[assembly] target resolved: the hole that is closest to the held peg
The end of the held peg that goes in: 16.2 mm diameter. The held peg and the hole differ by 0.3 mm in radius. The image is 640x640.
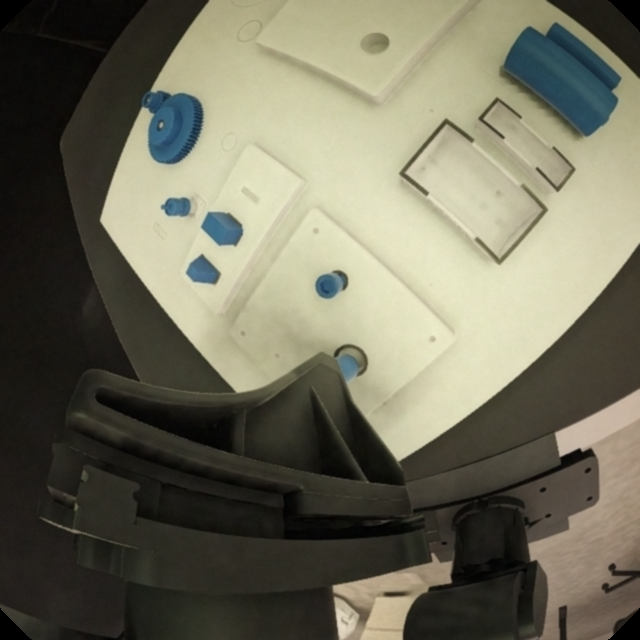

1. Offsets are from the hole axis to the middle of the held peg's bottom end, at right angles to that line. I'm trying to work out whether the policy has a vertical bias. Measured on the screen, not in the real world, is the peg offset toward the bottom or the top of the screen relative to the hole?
Bottom
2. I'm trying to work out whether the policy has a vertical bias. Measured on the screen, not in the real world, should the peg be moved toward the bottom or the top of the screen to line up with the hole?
Top
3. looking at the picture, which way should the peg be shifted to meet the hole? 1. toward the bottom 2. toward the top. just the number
2
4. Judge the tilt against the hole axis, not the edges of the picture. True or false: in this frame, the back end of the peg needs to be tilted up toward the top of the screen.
False
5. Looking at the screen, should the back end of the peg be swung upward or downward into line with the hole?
downward
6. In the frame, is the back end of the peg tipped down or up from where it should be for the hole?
up
